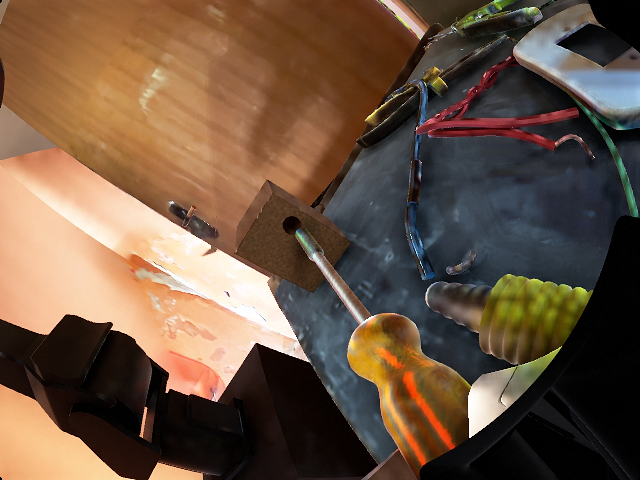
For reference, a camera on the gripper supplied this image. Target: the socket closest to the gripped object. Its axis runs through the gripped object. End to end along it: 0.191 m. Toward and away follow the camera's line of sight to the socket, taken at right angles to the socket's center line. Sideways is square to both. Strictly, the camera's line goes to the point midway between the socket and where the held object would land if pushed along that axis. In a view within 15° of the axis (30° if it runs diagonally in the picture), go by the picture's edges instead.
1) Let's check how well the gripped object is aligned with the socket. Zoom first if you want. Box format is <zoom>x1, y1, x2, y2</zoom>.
<zoom>250, 170, 350, 270</zoom>
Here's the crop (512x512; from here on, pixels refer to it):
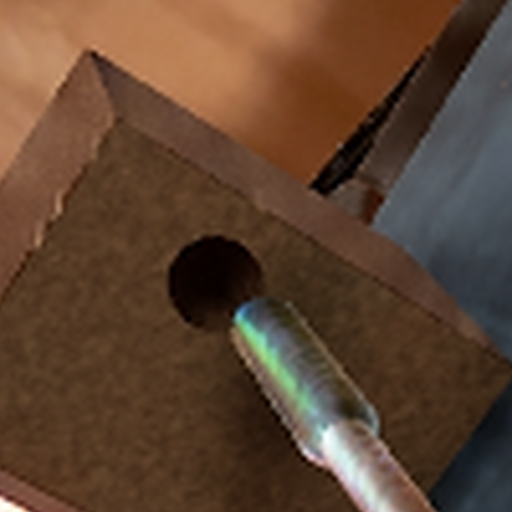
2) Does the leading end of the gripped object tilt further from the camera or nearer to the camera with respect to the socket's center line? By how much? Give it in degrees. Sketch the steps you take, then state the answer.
If it were straight, the gripped object would be seen about 23° from end-on
It's seen about 26° from end-on
Its rear end leans 26 - 23 = 3° further from the camera, so its leading end points nearer to the camera
=> 3° nearer
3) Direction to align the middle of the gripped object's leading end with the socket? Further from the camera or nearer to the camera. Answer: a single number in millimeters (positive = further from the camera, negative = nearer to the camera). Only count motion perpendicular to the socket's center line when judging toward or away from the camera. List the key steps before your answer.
Leading end at (265, 327), socket at (216, 285)
Gap along the axis ≈ 0.5 mm
Pushed straight in, it lands at (265, 326)
Its miss has a component of 59.1 px further from the camera
Scale that way ≈ 7.46 px/mm
Offset = 59.1 / 7.46 = 7.9 mm
=> -7.9
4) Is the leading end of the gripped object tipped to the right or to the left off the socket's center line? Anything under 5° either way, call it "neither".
neither
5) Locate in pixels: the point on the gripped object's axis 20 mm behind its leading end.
(310, 391)
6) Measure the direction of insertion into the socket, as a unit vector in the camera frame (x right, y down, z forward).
[-0.25, -0.36, 0.90]
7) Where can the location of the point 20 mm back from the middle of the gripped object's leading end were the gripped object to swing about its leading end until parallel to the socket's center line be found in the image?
(299, 388)
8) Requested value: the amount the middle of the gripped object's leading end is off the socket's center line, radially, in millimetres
8.5
